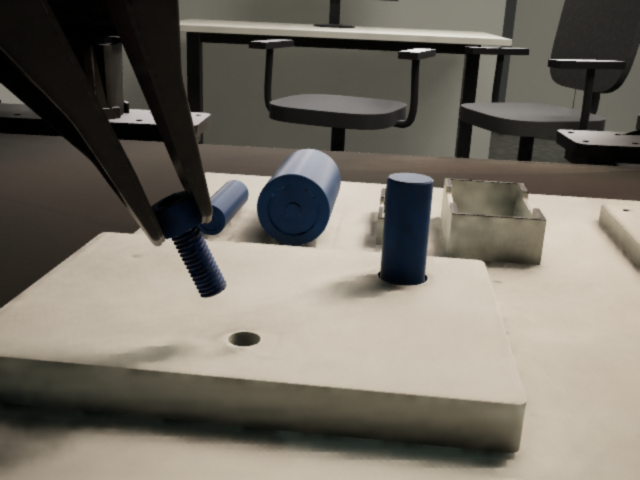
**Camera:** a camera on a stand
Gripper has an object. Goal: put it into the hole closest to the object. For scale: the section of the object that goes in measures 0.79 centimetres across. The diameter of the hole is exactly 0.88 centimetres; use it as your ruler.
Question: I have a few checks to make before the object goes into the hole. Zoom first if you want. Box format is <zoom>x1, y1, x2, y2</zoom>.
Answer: <zoom>100, 190, 290, 380</zoom>
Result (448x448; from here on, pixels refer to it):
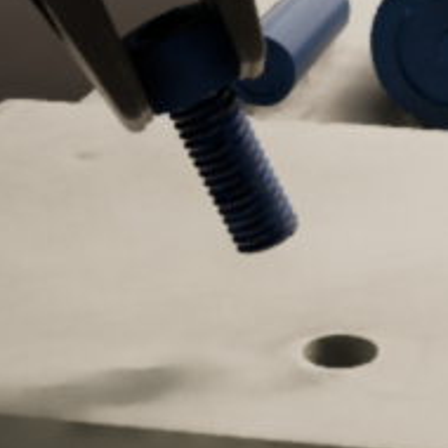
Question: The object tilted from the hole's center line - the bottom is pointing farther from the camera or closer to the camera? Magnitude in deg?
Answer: farther, 1°
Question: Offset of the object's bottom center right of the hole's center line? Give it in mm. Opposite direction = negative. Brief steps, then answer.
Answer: Bottom at (269, 237), hole at (339, 350)
Gap along the axis ≈ 14.5 mm
Pushed straight in, it lands at (269, 350)
Its miss has a component of 70.0 px left
Scale that way ≈ 8.5 px/mm
Offset = 70.0 / 8.5 = 8.2 mm
Answer: -8.2
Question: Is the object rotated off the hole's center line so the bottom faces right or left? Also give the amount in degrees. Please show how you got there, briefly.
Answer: Bottom at (269, 237)
20 mm back along its center line: (193, 87)
If it were straight, that would be at (268, 71)
The difference has a component of 74.5 px left
At about 9.06 px/mm, that's 74.5 / 9.06 = 8.2 mm
Its top leans asin(8.2 / 20) = 24° that way, so its bottom points right
Answer: right, 24°
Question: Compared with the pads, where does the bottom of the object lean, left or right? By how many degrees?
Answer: right, 2°
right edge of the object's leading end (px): (301, 223)
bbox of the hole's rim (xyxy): [301, 334, 377, 367]
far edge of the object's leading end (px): (269, 223)
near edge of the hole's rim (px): (340, 367)
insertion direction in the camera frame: [-0.04, 0.95, 0.31]
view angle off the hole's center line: 64°
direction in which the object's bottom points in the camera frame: [0.37, 0.86, 0.36]
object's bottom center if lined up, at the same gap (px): (340, 237)
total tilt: 24°
